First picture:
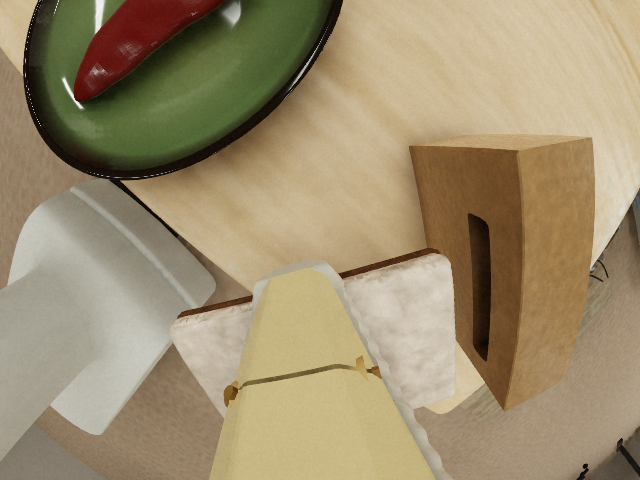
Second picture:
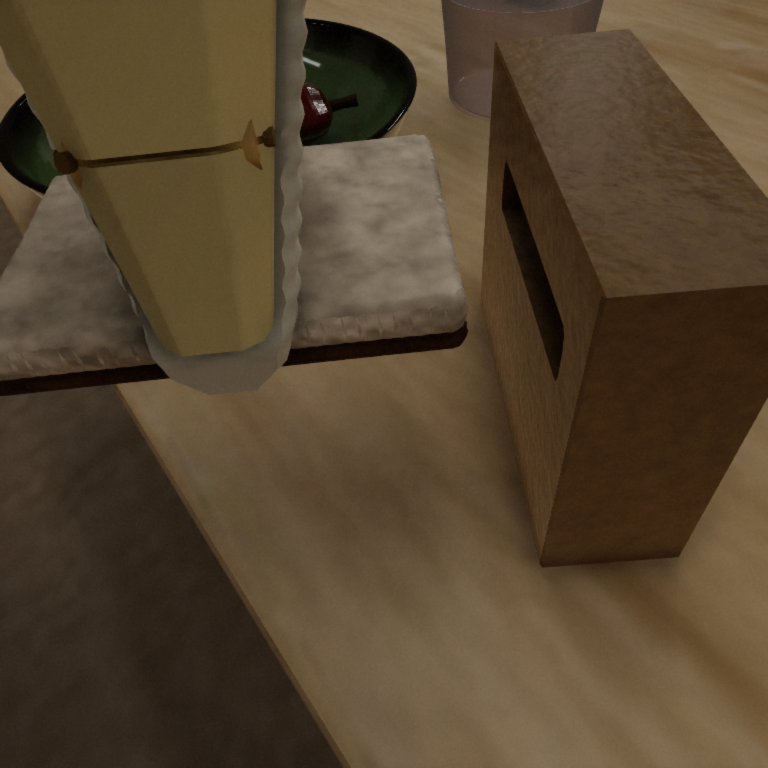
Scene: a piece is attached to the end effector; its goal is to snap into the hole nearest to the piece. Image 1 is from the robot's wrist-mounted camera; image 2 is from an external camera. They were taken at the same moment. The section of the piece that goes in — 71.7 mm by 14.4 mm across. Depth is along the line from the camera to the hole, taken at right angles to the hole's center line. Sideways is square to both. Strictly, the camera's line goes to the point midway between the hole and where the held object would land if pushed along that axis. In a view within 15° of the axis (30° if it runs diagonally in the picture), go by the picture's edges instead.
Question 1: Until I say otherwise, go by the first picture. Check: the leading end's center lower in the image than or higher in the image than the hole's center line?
lower
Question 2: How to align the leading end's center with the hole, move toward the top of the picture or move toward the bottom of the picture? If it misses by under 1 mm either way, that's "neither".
up
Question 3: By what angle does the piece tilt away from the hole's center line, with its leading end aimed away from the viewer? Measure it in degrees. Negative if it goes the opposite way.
-1
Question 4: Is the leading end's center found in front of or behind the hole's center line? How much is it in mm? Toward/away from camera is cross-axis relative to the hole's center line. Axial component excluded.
in front, 8.7 mm
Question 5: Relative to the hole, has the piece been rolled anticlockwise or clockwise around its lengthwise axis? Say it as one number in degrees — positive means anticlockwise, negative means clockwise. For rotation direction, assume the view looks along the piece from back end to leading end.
0
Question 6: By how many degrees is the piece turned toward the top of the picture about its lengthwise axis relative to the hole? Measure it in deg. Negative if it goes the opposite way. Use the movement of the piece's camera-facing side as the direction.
0
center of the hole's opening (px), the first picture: [481, 295]
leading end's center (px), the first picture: [453, 329]
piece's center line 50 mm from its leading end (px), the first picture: [332, 364]
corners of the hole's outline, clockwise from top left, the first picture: [467, 211], [488, 221], [486, 365], [472, 345]
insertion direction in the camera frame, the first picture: [0.97, -0.26, -0.04]
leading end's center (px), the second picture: [450, 226]
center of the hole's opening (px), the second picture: [527, 258]
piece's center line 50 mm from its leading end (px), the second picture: [246, 249]
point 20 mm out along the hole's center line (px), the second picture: [450, 264]
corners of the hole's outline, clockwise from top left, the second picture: [505, 156], [566, 332], [556, 385], [501, 207]
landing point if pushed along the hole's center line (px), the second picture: [534, 219]
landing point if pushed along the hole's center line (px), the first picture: [495, 313]
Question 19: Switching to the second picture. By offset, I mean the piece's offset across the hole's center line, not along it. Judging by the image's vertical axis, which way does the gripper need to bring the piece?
Down
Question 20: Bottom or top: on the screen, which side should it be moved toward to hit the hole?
bottom
